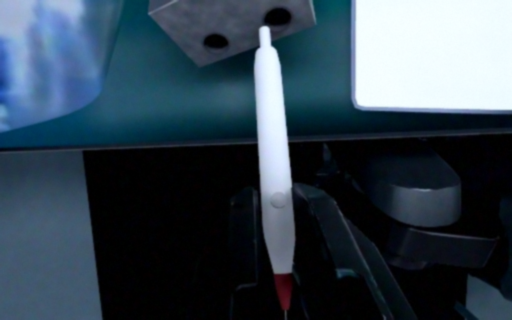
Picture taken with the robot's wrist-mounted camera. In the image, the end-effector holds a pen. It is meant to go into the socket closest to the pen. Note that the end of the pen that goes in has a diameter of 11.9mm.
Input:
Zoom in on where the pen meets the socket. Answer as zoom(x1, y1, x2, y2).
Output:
zoom(190, 10, 340, 160)
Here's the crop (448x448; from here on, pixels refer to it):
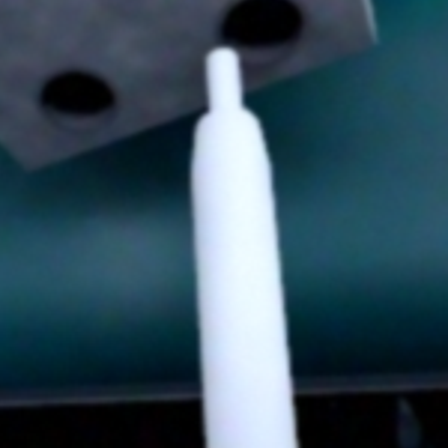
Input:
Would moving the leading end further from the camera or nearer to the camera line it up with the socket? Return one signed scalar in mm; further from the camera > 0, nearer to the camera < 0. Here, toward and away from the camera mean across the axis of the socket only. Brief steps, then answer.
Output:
Leading end at x=222, y=61, socket at x=262, y=30
Gap along the axis ≈ 8.4 mm
Pushed straight in, it lands at x=219, y=22
Its miss has a component of 12.8 px nearer to the camera
Scale that way ≈ 5.09 px/mm
Offset = 12.8 / 5.09 = 2.5 mm
So: +2.5
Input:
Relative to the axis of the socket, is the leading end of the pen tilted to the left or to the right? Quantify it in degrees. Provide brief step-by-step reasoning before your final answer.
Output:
Leading end at x=222, y=61
50 mm back along its center line: x=242, y=337
If it were straight, that would be at x=242, y=333
The difference has a component of 0.3 px to the left
At about 7.2 px/mm, that's 0.3 / 7.2 = 0.0 mm
Its rear end leans asin(0.0 / 50) = 0° that way
So: 0 degrees
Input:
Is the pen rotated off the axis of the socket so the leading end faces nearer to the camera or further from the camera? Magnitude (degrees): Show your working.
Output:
Leading end at x=222, y=61
50 mm back along its center line: x=242, y=337
If it were straight, that would be at x=242, y=333
The difference has a component of 4.0 px further from the camera
At about 3.55 px/mm, that's 4.0 / 3.55 = 1.1 mm
Its rear end leans asin(1.1 / 50) = 1° that way, so its leading end points nearer to the camera
So: Nearer, 1 degree
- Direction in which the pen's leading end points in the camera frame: [-0.04, -0.94, 0.35]
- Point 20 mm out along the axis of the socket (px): x=271, y=123
